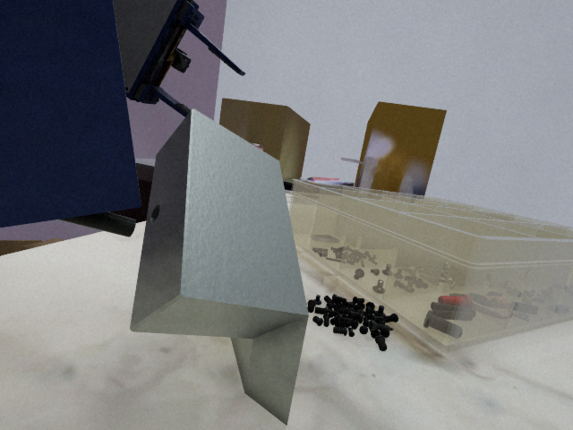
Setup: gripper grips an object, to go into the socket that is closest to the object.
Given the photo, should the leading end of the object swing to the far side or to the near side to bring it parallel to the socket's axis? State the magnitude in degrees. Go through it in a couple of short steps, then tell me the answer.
If it were straight, the object would be seen about 76° from end-on
It's seen about 75° from end-on
Its back end leans 76 - 75 = 1° to the near side, so its leading end points to the far side
So: 1° to the near side
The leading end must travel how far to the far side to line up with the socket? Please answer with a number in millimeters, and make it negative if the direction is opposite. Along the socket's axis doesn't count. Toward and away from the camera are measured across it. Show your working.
Leading end at (131, 228), socket at (155, 214)
Gap along the axis ≈ 5.8 mm
Pushed straight in, it lands at (153, 234)
Its miss has a component of 6.1 px to the near side
Scale that way ≈ 1.16 px/mm
Offset = 6.1 / 1.16 = 5.3 mm
So: 5.3
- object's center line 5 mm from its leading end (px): (111, 222)
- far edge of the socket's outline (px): (152, 213)
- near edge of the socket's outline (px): (158, 214)
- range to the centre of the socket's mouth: 9.2 cm
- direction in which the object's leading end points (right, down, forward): [0.70, 0.31, 0.65]
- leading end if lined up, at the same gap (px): (134, 207)
